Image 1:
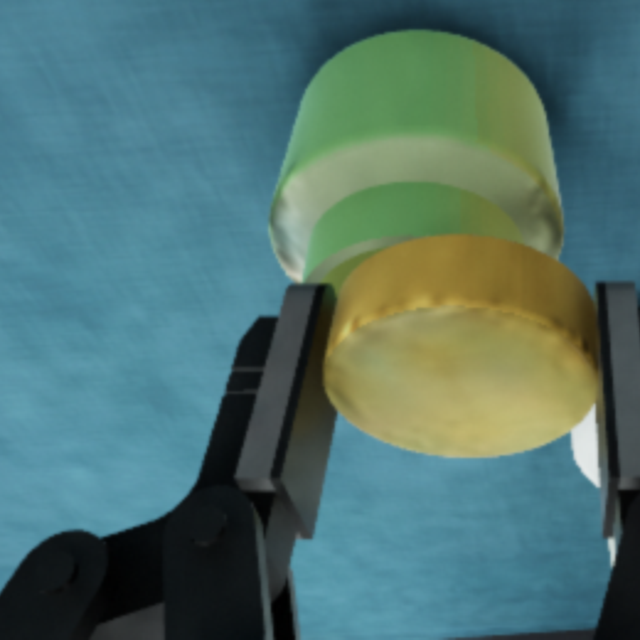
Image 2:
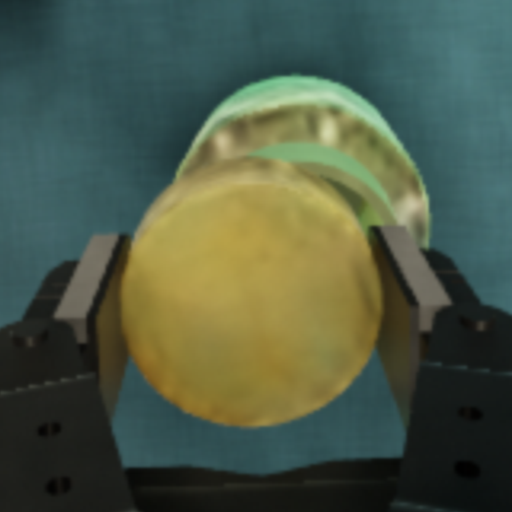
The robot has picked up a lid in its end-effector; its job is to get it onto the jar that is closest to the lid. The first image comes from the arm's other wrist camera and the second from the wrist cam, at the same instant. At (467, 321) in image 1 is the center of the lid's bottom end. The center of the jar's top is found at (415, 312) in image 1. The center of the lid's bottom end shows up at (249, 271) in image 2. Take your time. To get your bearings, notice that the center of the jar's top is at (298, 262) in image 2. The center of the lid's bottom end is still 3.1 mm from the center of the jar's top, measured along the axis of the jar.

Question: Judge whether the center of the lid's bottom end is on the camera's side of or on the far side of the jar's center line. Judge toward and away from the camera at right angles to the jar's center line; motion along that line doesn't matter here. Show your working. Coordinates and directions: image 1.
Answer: Image 1: leading end at (467, 321), jar at (415, 312)
Image 2: leading end at (249, 271), jar at (298, 262)
Let g be the gap along the axis, d the offset away from image 1's camera, and s the offset to the right in image 1
s ≈ 9.5 mm
In image 1 it looks 1.3 mm out along the axis: 0.79 g + 0.61 d - 0.02 s = 1.3
In image 2 it looks 1.5 mm out along the axis: 0.42 g - 0.9 d - 0.12 s = 1.5
Solving: g = 3.1 mm, d = -1.5 mm
Answer: Camera's side

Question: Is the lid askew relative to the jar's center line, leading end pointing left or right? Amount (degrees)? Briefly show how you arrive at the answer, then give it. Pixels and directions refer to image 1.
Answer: Leading end at (467, 321)
10 mm back along its center line: (463, 367)
If it were straight, that would be at (467, 367)
The difference has a component of 3.6 px left
At about 5.77 px/mm, that's 3.6 / 5.77 = 0.6 mm
Its back end leans asin(0.6 / 10) = 3° that way, so its leading end points right
Answer: 3 degrees right

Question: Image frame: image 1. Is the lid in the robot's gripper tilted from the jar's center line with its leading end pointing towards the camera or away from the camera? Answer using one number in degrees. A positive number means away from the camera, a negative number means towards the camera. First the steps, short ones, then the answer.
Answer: If it were straight, the lid would be seen about 53° from end-on
It's seen about 53° from end-on
Its back end leans 53 - 53 = 0°
Answer: 0
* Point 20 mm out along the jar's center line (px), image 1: (410, 407)
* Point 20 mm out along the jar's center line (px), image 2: (300, 312)
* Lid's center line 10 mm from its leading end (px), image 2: (250, 296)
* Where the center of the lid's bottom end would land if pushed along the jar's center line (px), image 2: (250, 264)
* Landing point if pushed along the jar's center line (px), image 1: (467, 307)
